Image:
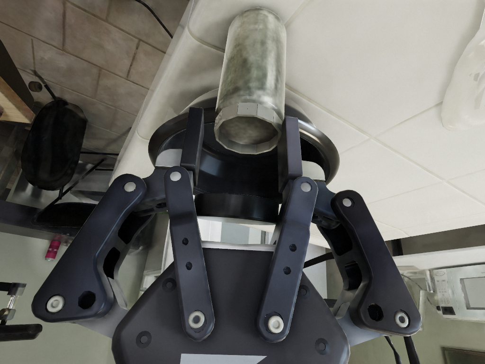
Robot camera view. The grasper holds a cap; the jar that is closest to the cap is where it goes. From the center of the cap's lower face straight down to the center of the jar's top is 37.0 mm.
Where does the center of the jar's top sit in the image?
(247, 136)
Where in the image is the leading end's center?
(236, 200)
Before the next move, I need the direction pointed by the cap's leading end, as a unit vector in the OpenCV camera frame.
[0.09, -0.98, 0.20]
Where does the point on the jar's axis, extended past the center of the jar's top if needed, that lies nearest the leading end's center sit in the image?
(242, 196)
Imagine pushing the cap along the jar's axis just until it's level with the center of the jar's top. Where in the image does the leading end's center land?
(242, 142)
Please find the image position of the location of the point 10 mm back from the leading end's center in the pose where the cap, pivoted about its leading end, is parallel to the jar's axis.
(235, 218)
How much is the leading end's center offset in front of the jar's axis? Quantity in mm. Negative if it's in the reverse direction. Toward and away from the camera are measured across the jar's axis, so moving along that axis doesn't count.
-6.2
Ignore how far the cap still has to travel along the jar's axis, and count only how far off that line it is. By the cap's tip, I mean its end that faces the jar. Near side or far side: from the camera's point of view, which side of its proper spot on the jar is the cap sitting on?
Far side
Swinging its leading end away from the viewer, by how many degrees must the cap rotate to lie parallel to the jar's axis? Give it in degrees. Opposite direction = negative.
14
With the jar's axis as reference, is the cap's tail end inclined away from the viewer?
yes
